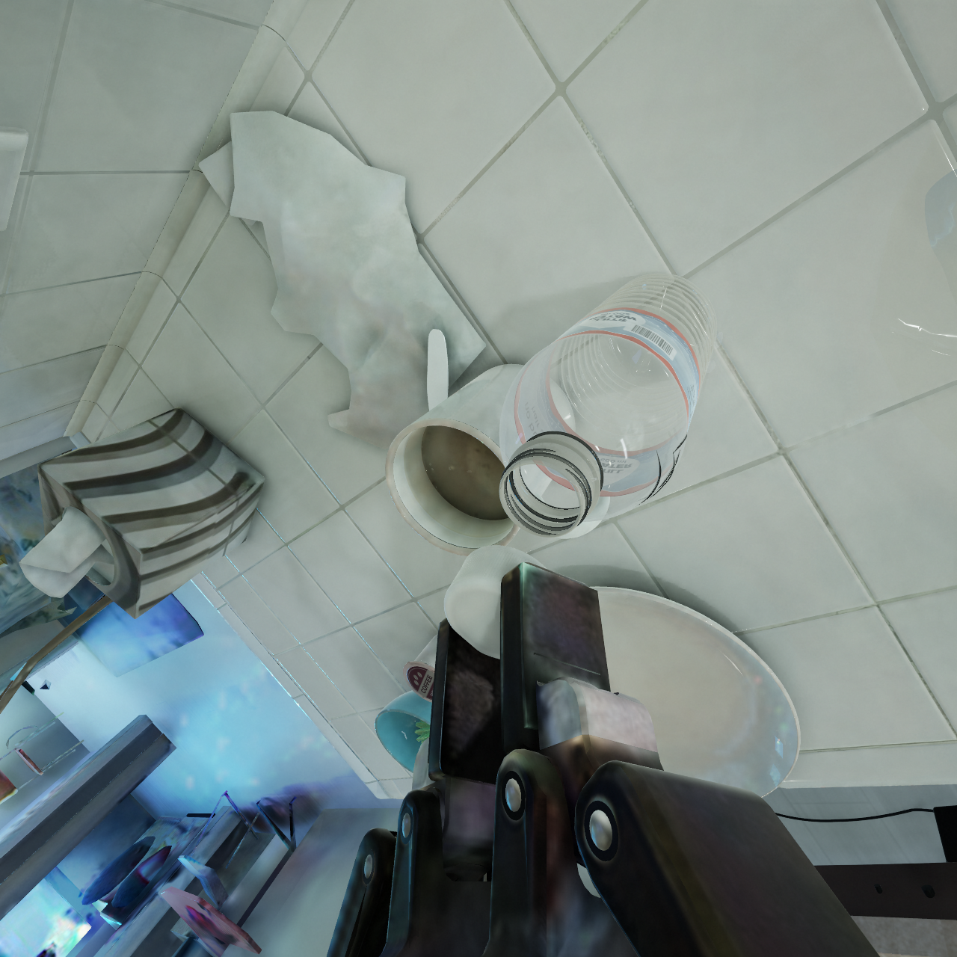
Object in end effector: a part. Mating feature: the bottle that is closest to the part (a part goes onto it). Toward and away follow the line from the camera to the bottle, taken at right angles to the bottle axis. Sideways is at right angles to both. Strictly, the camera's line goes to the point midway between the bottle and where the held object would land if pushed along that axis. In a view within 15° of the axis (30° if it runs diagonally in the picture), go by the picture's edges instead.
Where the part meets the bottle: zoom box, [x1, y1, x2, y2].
[330, 400, 620, 690]
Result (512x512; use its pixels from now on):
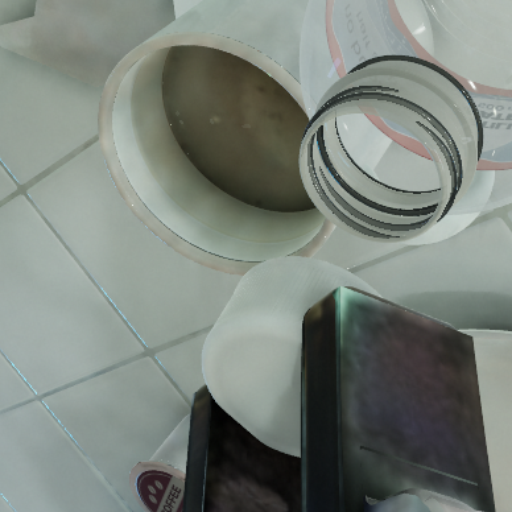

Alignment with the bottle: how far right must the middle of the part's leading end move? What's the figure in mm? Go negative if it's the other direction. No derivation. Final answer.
-5.7

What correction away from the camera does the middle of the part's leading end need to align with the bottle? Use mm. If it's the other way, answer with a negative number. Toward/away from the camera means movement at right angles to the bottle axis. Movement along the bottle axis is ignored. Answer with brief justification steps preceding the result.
Leading end at (318, 329), bottle at (369, 178)
Gap along the axis ≈ 21.6 mm
Pushed straight on, it lands at (370, 245)
Its miss has a component of 55.5 px farther from the camera
Scale that way ≈ 5.03 px/mm
Offset = 55.5 / 5.03 = 11.0 mm
=> -11.0

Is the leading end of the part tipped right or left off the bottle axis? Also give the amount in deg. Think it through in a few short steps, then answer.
Leading end at (318, 329)
10 mm back along its center line: (292, 378)
If it were straight, that would be at (289, 375)
The difference has a component of 4.3 px right
At about 7.63 px/mm, that's 4.3 / 7.63 = 0.6 mm
Its rear end leans asin(0.6 / 10) = 3° that way, so its leading end points left
=> Left, 3 deg

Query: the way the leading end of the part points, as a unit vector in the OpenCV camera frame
[0.39, -0.51, 0.77]

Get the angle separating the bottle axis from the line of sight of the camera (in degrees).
37 deg

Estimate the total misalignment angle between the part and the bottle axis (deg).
4 deg
